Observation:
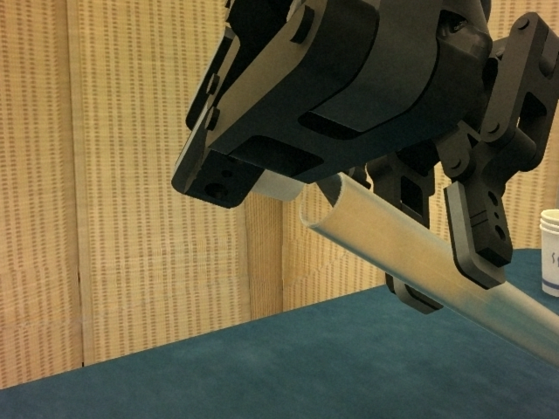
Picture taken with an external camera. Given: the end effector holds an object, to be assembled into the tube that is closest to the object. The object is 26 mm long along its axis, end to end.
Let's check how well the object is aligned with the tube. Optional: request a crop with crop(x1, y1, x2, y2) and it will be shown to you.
crop(240, 150, 350, 260)
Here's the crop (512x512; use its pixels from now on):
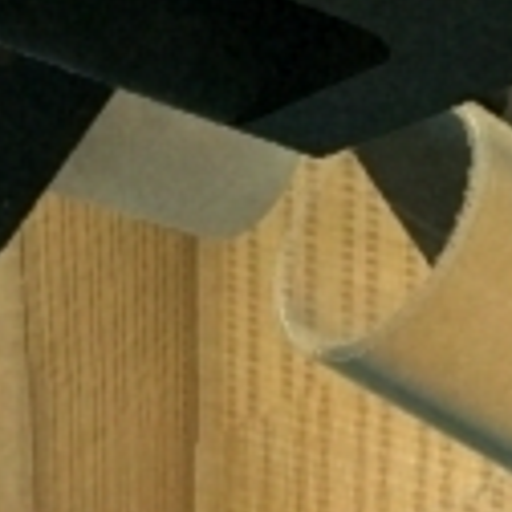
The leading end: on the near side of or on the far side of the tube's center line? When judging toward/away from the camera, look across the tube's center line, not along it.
Far side
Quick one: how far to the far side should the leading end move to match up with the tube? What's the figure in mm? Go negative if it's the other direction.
-8.9
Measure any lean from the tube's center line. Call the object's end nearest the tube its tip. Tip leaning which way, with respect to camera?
Toward the camera.
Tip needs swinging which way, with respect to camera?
Away from the camera.
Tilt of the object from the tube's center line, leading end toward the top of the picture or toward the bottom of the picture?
Up
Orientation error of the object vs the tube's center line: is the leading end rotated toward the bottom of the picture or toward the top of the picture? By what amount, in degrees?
7 degrees up
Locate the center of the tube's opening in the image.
[370, 217]
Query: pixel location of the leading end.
[265, 145]
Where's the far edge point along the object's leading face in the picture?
[232, 123]
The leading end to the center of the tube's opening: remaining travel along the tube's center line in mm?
5.2 mm
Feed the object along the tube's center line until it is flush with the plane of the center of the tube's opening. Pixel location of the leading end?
[319, 178]
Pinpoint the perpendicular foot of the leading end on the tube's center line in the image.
[315, 183]
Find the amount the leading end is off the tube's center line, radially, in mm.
8.9
